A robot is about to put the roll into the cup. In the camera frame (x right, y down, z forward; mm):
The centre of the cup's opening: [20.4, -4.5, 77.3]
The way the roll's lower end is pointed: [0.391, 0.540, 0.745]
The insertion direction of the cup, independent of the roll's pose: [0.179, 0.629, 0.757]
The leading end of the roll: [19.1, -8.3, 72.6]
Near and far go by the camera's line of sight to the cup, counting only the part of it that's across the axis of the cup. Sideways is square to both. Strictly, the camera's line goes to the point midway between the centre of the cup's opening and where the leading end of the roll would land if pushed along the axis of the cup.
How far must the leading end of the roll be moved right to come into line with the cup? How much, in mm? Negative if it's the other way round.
0
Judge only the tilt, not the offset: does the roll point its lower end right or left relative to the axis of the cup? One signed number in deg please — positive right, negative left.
11.9
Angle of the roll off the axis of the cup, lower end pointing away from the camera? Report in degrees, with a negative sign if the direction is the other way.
5.9
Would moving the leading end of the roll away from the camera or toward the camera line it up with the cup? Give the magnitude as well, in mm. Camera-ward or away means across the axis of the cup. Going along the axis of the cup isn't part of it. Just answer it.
0 mm
